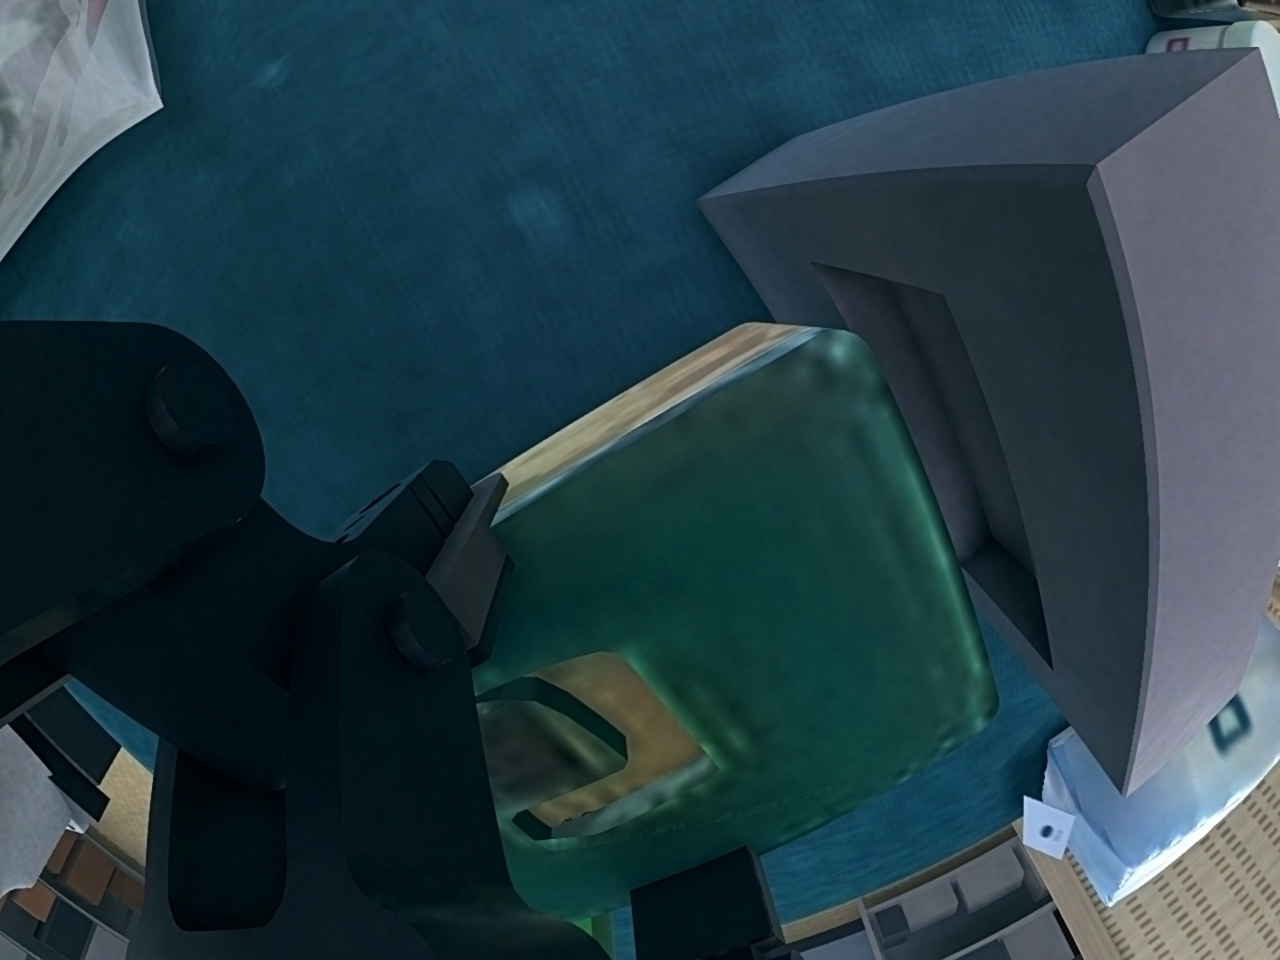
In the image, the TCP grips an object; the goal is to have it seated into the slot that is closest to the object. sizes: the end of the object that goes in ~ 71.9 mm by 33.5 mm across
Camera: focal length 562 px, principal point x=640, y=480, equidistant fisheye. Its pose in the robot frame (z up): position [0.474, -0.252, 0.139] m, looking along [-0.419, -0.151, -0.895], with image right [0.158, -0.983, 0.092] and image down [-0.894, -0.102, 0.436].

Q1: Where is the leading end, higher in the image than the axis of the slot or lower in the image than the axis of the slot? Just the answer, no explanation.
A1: Higher
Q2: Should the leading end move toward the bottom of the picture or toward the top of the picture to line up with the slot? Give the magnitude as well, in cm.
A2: Down, 0.07 cm
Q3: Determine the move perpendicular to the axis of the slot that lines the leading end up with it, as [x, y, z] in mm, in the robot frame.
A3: [-0.5, -0.5, 0.3]
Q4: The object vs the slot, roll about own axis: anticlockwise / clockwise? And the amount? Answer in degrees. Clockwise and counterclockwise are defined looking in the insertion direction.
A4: Anticlockwise, 7.7°
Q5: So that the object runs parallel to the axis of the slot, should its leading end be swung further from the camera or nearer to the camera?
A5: Nearer
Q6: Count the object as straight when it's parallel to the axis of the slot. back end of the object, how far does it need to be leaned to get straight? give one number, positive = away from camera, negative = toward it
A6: +6.6°
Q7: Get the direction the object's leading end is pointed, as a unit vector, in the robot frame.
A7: [0.65, -0.76, -0.08]
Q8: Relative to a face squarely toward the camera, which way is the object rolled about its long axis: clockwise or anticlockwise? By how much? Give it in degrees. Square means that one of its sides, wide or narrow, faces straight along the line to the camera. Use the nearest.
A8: Clockwise, 34.7°
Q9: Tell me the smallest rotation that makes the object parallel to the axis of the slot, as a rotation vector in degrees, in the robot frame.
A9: [-3, -3, 5]
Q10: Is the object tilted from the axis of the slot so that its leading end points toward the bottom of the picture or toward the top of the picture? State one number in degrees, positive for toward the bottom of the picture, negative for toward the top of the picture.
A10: 0.6
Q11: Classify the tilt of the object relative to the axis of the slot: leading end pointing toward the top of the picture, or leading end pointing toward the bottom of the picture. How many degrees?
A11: Down, 0.6°
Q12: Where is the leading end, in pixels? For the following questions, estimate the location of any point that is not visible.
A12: x=899, y=519
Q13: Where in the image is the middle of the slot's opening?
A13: x=958, y=481
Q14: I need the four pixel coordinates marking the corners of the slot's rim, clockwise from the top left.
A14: x=809, y=260, x=943, y=294, x=1053, y=671, x=958, y=563
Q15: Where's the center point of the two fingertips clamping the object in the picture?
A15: x=583, y=694
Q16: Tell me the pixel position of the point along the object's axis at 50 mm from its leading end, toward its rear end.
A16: x=628, y=688
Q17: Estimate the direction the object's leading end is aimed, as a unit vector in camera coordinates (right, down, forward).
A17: [0.84, -0.54, -0.09]
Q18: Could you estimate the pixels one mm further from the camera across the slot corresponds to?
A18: 1.6
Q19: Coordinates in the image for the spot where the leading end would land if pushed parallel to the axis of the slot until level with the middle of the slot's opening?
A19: x=956, y=477
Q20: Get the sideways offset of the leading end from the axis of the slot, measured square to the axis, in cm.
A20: 0.08 cm
